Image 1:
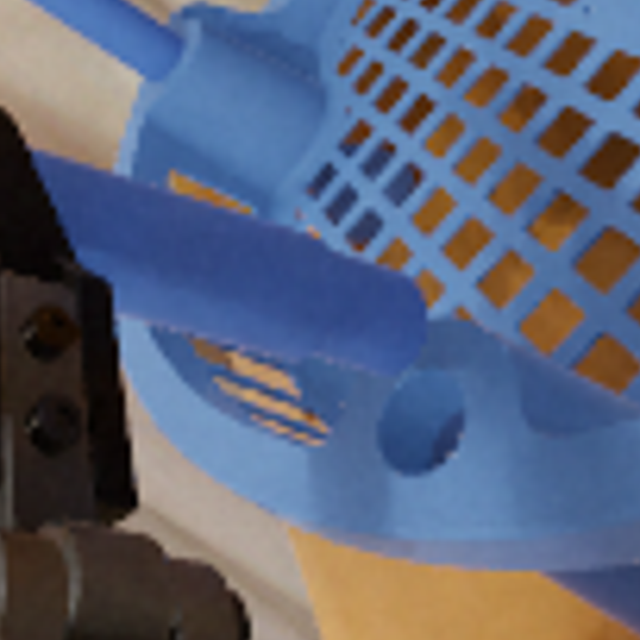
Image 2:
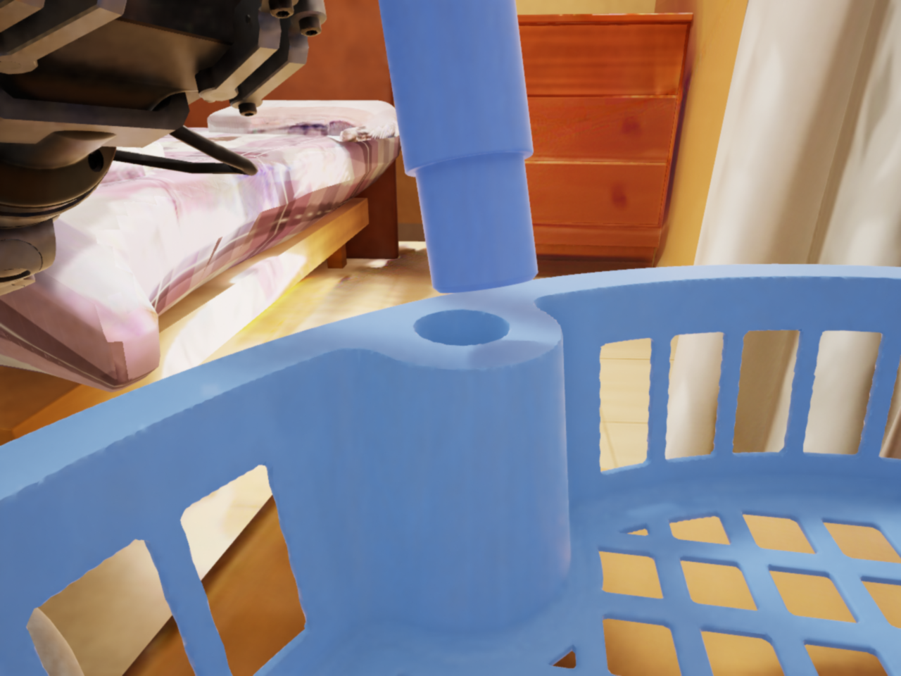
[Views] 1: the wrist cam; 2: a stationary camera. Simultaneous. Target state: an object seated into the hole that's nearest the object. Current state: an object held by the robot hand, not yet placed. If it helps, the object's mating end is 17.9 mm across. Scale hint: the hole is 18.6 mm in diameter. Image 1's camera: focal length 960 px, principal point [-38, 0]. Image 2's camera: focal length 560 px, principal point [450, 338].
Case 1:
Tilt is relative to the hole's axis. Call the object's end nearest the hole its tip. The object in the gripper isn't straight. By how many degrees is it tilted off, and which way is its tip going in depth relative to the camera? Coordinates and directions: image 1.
7°, tip away from the camera
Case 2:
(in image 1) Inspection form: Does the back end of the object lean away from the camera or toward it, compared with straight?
The back end leans 7° toward the camera.
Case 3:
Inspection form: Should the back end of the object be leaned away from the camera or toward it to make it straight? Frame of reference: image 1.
The back end should be leaned 7° away from the camera.
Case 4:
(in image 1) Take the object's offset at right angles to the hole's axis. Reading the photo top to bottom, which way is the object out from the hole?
Toward the top
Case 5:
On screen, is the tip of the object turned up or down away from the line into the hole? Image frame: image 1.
up
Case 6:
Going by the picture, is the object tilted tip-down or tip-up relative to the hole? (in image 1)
tip-up
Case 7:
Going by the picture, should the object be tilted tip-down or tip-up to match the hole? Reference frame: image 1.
tip-down
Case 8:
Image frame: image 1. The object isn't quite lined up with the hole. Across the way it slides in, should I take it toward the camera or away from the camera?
toward
